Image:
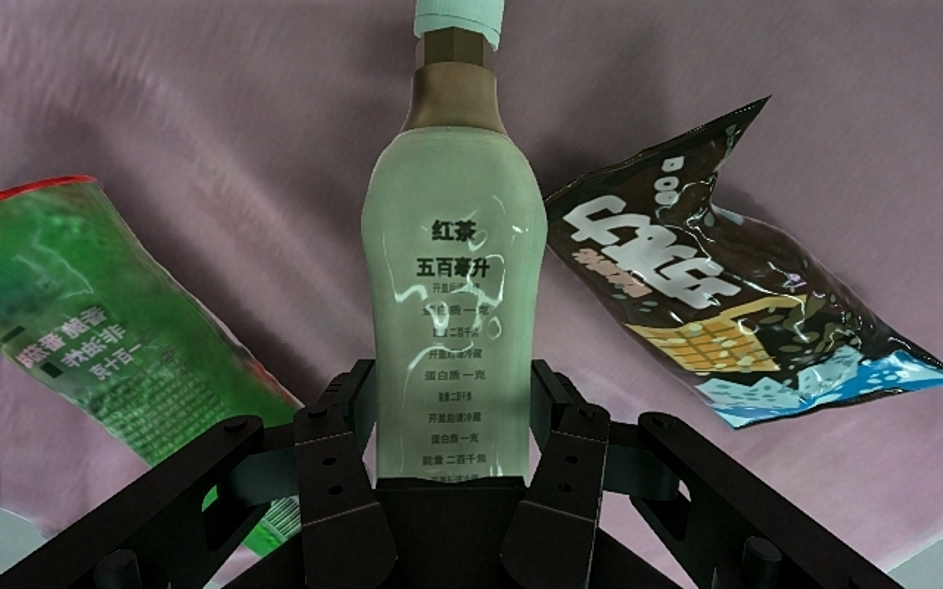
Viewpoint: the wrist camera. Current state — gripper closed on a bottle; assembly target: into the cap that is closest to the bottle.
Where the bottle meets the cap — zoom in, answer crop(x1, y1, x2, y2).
crop(290, 0, 620, 330)
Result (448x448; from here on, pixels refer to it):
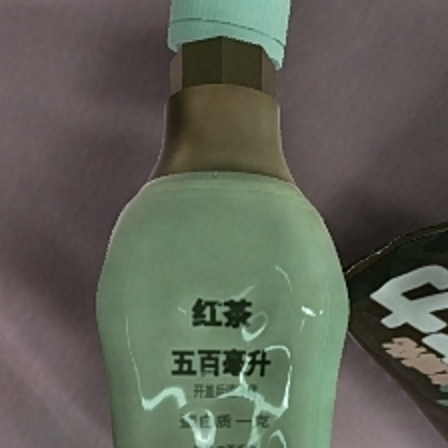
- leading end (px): (222, 64)
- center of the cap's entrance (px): (225, 56)
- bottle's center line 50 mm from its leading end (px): (221, 272)
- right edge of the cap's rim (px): (274, 66)
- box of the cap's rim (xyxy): [175, 41, 274, 70]
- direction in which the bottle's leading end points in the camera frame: [0.01, -0.99, -0.11]
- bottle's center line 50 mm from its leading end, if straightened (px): (198, 269)
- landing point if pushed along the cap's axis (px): (225, 42)

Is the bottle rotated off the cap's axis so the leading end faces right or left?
left

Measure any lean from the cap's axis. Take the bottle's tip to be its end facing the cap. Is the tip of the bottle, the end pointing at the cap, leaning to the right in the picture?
No

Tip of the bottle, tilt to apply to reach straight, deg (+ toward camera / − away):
16°

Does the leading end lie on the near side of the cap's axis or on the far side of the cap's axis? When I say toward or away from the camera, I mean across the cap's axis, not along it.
near side
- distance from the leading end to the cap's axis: 16.7 mm
